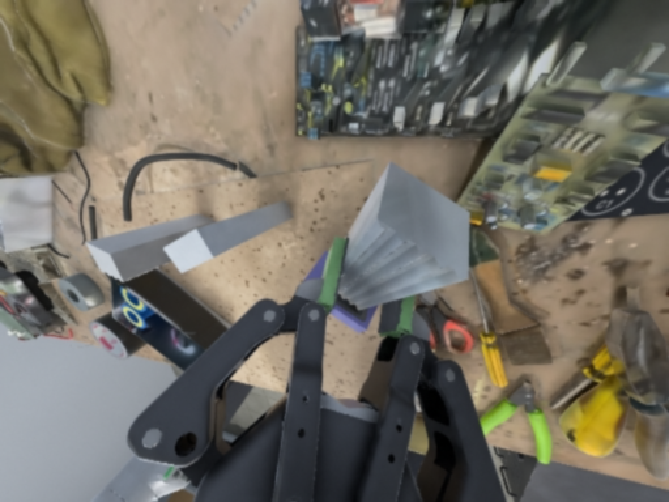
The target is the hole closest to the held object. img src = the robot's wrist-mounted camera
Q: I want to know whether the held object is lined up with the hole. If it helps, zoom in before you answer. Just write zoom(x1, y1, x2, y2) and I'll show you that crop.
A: zoom(230, 120, 460, 350)
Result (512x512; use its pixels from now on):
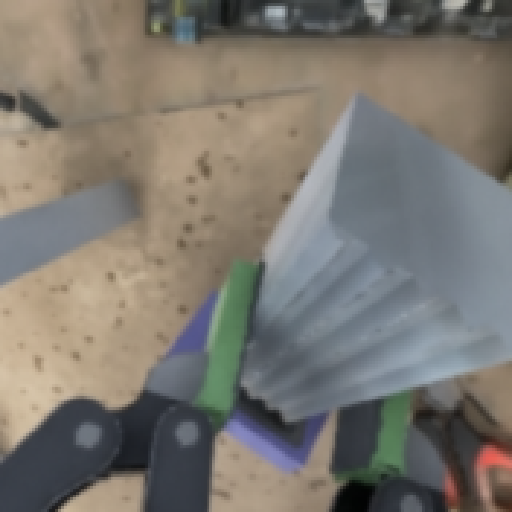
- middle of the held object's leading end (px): x=260, y=360
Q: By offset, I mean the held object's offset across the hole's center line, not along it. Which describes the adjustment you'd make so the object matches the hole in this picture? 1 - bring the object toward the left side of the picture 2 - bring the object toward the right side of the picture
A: 2
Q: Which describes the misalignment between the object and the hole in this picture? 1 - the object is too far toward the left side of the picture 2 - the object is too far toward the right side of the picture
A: 1
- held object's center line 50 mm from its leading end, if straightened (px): x=308, y=305
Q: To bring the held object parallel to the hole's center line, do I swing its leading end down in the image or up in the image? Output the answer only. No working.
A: down
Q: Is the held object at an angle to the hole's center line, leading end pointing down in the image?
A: no
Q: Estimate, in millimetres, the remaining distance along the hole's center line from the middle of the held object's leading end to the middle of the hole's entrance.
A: Hard to tell at this size: probably 5 to 25 mm. A closer look would settle it.
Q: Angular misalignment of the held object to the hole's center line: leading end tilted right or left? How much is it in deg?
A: right, 1°
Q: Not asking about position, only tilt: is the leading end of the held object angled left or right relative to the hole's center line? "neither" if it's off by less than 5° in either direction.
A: neither
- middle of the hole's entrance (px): x=262, y=376
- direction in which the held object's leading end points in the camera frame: [-0.19, 0.35, 0.92]
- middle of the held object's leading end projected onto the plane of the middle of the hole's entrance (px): x=247, y=375
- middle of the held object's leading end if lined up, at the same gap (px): x=276, y=362
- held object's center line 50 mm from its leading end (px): x=305, y=323
